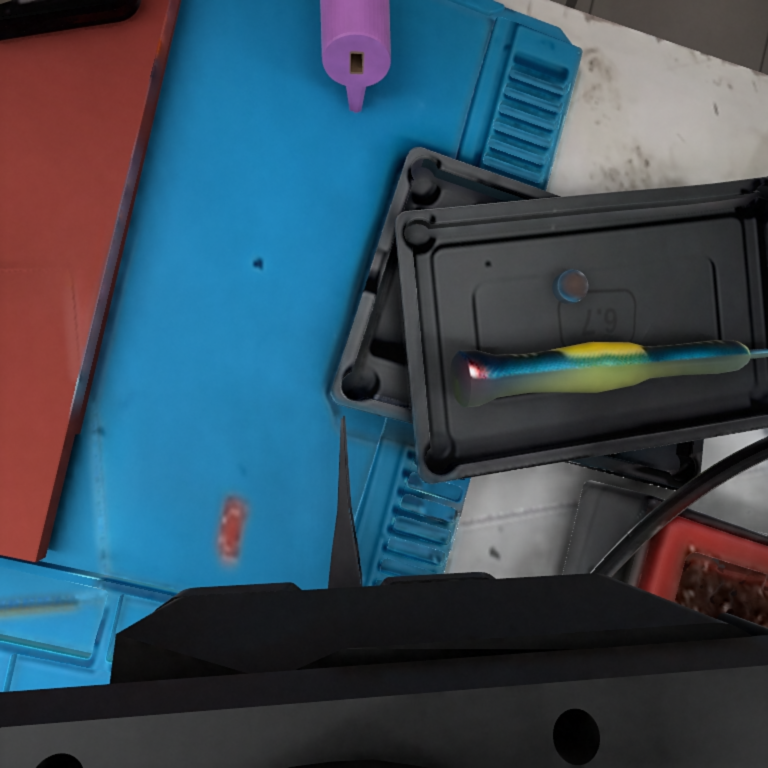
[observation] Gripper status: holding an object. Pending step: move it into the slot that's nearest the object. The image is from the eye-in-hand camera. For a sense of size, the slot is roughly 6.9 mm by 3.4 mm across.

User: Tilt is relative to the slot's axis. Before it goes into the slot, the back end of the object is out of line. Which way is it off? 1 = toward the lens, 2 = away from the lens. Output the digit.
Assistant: 2
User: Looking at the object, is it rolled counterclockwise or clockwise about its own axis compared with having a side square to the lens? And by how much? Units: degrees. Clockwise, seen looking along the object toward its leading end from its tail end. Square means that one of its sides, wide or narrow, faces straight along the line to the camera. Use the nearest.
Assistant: 7° counterclockwise
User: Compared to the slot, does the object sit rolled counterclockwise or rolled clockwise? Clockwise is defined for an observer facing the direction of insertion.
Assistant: counterclockwise
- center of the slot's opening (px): (356, 63)
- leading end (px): (342, 417)
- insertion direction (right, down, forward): [-0.03, -1.00, 0.00]
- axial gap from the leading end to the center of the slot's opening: 102 mm
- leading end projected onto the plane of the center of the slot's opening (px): (332, 57)
